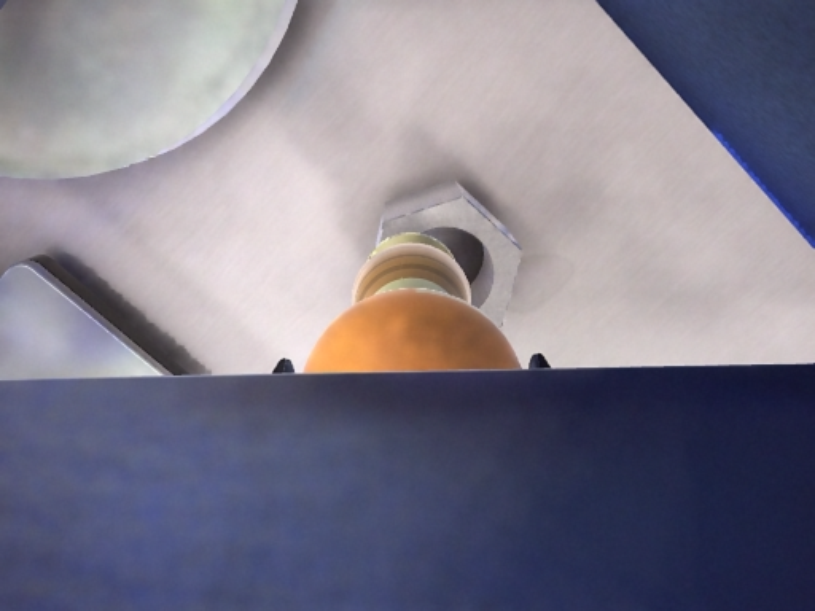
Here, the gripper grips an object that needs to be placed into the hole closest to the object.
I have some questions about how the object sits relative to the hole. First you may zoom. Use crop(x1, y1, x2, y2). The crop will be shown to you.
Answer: crop(190, 140, 480, 430)
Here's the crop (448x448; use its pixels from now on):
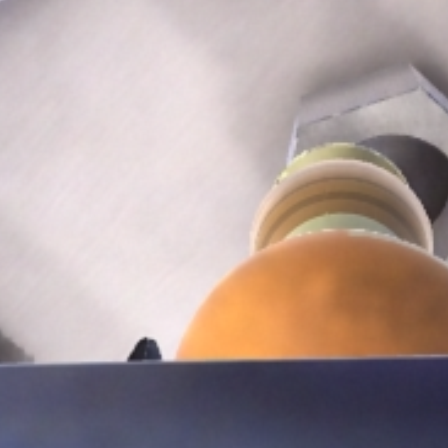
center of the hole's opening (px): (392, 210)
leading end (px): (340, 215)
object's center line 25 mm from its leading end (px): (341, 255)
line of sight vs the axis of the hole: 16 degrees
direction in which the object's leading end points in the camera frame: [0.00, -0.33, 0.94]
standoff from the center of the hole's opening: 23 mm
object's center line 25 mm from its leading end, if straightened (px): (343, 253)
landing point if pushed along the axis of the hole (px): (338, 186)
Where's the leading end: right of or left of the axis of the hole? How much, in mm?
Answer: 11 mm left
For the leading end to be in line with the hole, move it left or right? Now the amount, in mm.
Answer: 11 mm right
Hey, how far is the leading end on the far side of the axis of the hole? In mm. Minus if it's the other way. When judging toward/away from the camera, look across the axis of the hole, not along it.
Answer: -8
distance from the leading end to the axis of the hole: 13 mm
